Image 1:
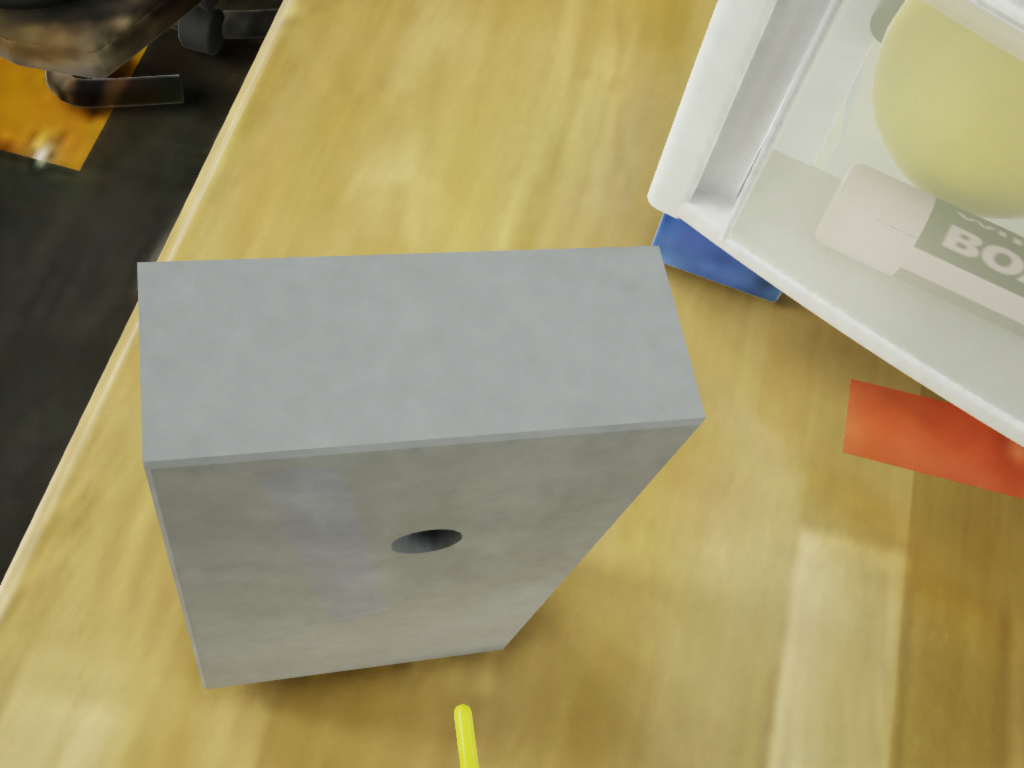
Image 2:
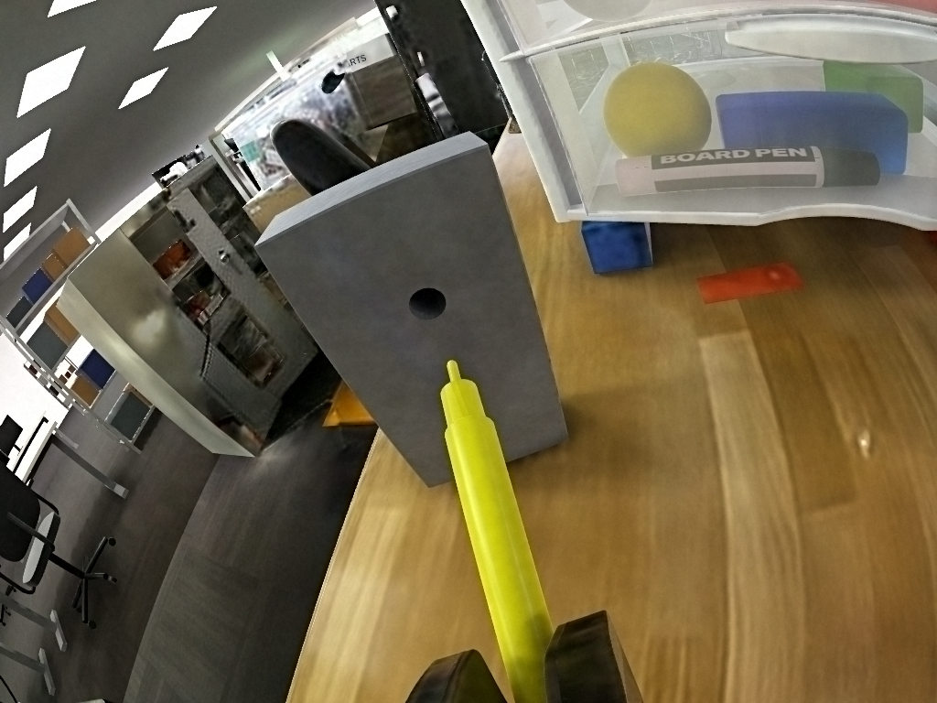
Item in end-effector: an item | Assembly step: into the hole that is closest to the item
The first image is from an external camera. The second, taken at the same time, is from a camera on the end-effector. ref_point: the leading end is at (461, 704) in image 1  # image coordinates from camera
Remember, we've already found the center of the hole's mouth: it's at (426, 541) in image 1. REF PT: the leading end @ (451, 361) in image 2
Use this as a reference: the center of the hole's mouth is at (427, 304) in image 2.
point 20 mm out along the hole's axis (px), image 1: (446, 680)
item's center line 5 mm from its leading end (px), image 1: (466, 741)
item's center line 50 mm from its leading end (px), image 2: (504, 562)
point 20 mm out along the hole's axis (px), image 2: (435, 346)
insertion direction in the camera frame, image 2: [-0.18, -0.61, 0.77]
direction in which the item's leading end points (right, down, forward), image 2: [-0.21, -0.69, 0.69]
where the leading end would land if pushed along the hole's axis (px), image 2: (439, 311)
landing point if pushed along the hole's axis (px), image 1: (438, 548)
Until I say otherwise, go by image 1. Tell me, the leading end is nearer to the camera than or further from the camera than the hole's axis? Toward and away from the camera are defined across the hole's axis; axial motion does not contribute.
further
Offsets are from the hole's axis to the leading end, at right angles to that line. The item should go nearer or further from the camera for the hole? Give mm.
Nearer, 4.2 mm.
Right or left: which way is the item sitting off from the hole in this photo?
right
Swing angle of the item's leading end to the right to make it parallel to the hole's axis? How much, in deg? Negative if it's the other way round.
-1
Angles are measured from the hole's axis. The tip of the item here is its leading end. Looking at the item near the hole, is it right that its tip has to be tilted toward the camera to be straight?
No
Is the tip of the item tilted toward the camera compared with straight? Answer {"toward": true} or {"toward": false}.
{"toward": true}
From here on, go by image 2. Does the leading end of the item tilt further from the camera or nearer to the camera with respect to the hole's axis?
nearer
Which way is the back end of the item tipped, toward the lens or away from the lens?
Away from the lens
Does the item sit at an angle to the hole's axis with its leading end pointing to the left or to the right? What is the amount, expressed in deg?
left, 1°
